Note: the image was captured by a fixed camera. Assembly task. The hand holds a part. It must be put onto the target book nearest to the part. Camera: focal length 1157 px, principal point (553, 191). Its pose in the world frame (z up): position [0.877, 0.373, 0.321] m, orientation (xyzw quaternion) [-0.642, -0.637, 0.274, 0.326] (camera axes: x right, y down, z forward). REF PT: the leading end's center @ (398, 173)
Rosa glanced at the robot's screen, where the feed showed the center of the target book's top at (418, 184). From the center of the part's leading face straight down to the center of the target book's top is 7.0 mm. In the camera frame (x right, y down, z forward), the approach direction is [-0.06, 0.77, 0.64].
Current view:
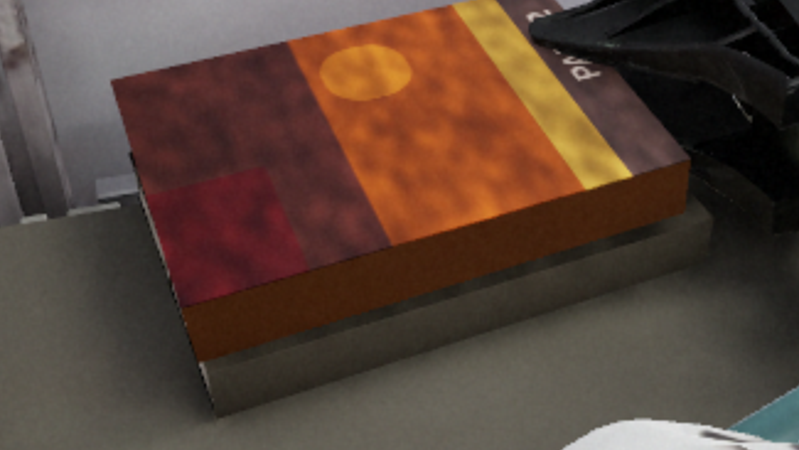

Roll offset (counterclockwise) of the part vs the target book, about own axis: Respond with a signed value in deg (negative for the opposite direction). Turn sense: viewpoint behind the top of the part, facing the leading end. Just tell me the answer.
-1
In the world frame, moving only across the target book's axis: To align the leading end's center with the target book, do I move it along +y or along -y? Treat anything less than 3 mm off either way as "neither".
+y
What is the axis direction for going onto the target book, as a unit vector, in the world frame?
[0.00, 0.00, -1.00]
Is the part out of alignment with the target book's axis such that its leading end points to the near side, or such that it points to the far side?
far side
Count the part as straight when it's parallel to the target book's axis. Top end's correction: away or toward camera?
away
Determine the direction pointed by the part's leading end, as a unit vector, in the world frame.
[-0.03, 0.03, -1.00]
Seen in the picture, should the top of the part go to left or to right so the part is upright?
right
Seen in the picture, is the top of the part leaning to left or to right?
left
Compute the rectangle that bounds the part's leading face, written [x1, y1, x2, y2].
[126, 36, 685, 363]
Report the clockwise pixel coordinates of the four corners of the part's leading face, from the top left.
(126, 135), (542, 36), (685, 212), (198, 363)
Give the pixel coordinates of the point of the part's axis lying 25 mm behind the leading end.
(395, 123)
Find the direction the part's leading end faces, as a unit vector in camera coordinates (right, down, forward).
[-0.04, 0.75, 0.66]
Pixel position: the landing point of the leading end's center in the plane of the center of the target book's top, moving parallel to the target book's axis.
(399, 186)
